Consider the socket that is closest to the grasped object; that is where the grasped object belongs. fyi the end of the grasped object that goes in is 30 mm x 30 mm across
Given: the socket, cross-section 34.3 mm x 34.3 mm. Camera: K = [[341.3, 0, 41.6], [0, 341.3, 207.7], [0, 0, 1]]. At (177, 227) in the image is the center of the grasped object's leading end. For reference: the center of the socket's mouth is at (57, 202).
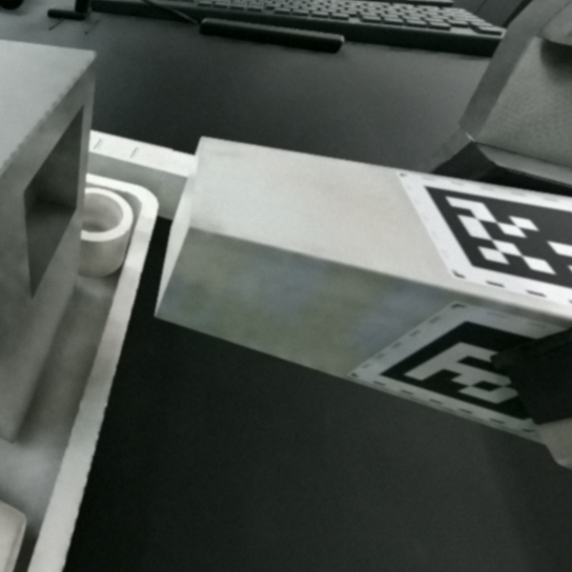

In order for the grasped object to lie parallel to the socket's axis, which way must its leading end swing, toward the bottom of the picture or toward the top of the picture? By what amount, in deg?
1° up
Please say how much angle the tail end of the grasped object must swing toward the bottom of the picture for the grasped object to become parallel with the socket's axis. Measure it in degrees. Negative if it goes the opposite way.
1
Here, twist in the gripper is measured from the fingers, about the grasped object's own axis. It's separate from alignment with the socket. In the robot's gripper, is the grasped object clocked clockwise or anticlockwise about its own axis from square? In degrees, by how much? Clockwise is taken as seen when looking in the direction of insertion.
1° anticlockwise
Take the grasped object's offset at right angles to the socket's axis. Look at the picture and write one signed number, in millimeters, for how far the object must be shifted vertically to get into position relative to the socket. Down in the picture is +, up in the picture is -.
+1 mm
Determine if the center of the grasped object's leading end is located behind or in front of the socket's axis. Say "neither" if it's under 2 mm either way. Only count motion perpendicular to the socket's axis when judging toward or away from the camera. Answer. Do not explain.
Behind
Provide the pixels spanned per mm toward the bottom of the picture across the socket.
4.2
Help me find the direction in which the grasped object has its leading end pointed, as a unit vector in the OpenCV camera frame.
[-0.92, -0.24, 0.30]
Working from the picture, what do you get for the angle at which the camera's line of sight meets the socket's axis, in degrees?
75
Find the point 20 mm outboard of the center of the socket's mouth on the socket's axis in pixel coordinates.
(142, 224)
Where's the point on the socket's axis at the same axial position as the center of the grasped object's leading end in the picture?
(177, 234)
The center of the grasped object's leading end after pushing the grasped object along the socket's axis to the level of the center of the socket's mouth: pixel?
(63, 197)
